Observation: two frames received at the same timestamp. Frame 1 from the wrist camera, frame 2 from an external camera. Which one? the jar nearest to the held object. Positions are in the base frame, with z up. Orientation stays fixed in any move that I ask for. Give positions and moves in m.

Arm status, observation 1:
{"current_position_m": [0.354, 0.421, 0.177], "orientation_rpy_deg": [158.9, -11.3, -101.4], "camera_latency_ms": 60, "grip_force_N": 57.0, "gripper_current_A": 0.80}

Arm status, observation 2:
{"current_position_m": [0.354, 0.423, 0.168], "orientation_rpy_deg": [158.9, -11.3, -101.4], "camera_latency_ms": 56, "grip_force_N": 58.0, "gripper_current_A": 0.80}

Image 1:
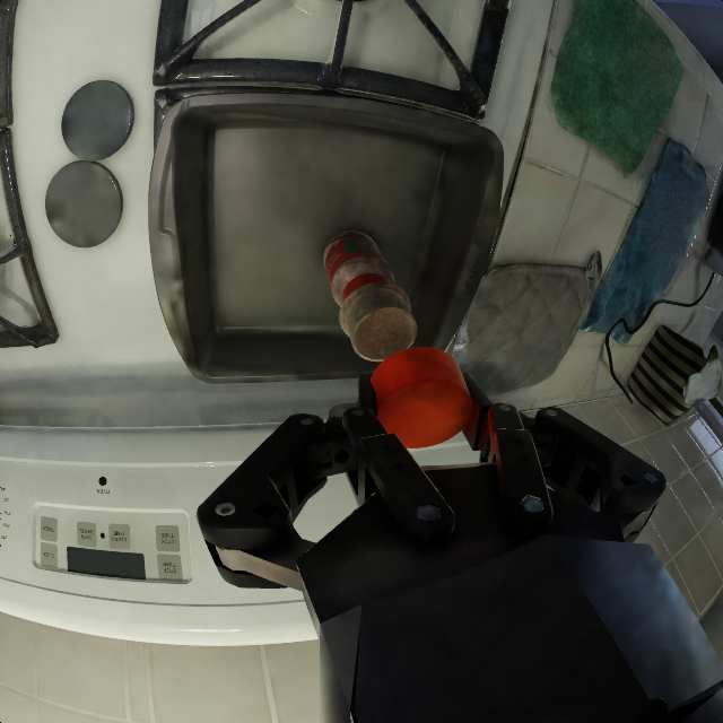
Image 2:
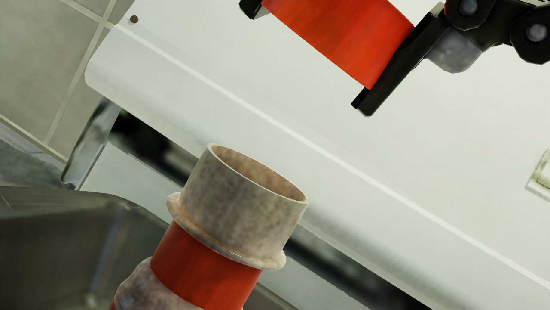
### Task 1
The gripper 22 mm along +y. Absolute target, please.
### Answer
[0.354, 0.445, 0.168]
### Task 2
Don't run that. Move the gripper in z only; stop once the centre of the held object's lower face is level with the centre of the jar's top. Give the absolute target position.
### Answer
[0.354, 0.423, 0.124]
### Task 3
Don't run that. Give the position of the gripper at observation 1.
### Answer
[0.354, 0.421, 0.177]
